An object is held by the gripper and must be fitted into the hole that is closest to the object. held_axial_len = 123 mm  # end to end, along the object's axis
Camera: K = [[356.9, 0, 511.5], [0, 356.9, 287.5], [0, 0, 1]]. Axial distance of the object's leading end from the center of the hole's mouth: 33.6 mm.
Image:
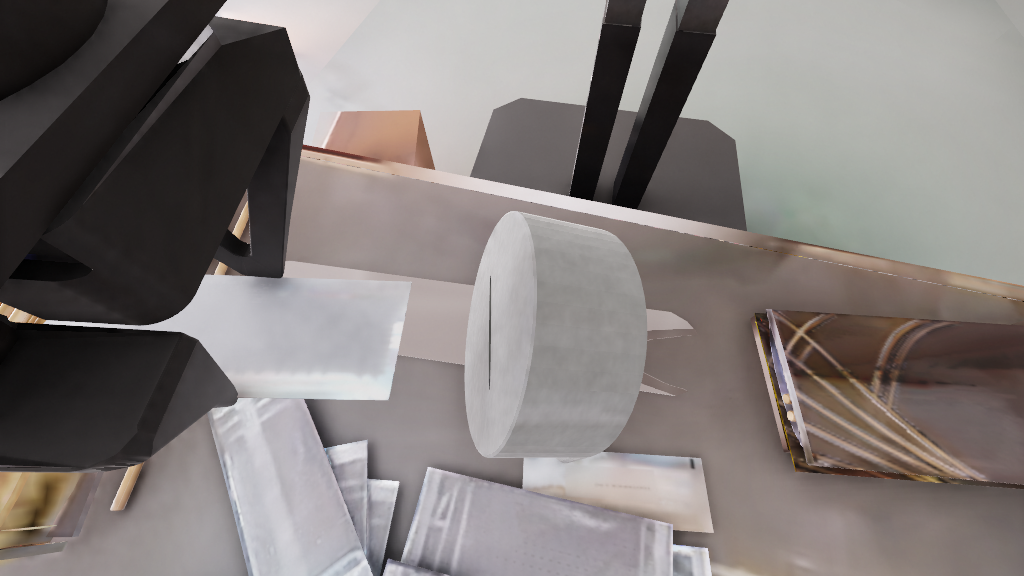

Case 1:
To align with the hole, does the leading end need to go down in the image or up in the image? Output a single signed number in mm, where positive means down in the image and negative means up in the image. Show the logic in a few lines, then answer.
Leading end at (401, 334), hole at (490, 328)
Gap along the axis ≈ 33.6 mm
Pushed straight in, it lands at (489, 343)
Its miss has a component of 15.1 px down in the image
Scale that way ≈ 2.53 px/mm
Offset = 15.1 / 2.53 = 6.0 mm
=> -6.0
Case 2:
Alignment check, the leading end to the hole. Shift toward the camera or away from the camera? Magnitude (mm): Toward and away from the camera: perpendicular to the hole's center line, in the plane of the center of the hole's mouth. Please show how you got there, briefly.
Leading end at (401, 334), hole at (490, 328)
Gap along the axis ≈ 33.6 mm
Pushed straight in, it lands at (489, 343)
Its miss has a component of 1.3 px toward the camera
Scale that way ≈ 0.64 px/mm
Offset = 1.3 / 0.64 = 2.0 mm
=> 2.0 mm away
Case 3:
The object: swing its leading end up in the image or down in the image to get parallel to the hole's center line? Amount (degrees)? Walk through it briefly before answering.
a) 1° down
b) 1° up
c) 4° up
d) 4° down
Leading end at (401, 334)
50 mm back along its center line: (260, 331)
If it were straight, that would be at (242, 319)
The difference has a component of 11.0 px down in the image
At about 2.97 px/mm, that's 11.0 / 2.97 = 3.7 mm
Its back end leans asin(3.7 / 50) = 4° that way, so its leading end points up in the image
=> d
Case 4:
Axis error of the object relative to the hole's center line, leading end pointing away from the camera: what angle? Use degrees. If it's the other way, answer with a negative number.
-15
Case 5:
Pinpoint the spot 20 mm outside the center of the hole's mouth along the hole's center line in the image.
(440, 322)
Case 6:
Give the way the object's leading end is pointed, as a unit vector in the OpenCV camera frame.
[1.00, 0.03, 0.05]
